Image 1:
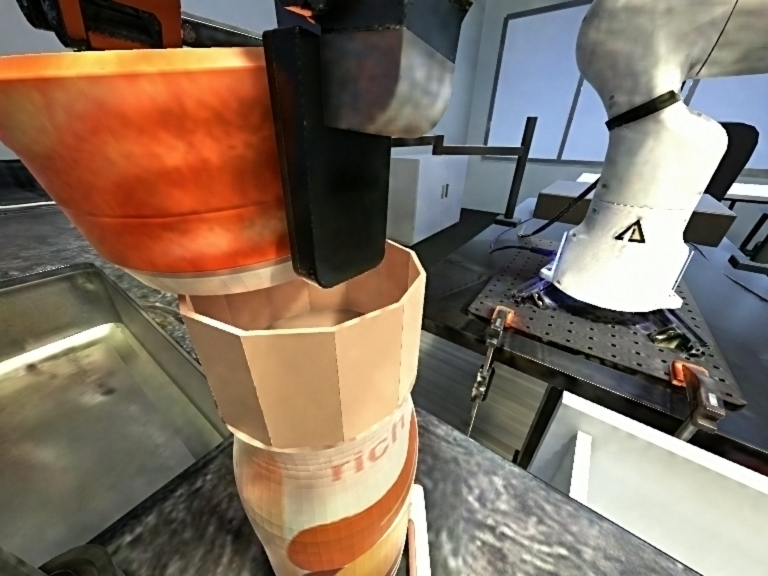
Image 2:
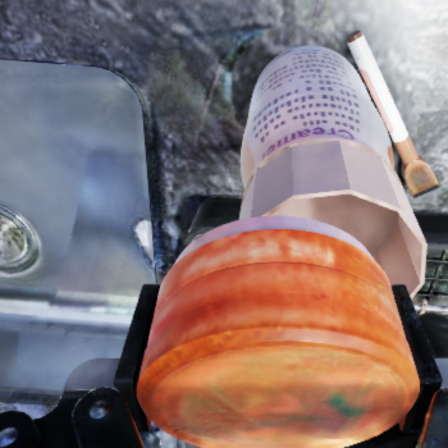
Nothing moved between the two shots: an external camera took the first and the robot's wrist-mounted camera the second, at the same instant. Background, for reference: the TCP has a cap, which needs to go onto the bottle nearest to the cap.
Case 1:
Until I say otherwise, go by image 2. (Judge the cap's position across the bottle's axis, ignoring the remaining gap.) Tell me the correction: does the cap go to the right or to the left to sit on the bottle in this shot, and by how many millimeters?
To the right, 18.0 millimeters
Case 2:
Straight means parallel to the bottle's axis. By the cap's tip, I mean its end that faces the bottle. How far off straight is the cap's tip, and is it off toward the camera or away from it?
10°, toward the camera
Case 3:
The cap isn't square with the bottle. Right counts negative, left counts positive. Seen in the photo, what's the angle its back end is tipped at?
-2°
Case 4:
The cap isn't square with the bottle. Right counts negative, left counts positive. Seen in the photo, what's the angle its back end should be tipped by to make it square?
2°
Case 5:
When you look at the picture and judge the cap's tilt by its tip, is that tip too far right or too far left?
The tip is too far left.
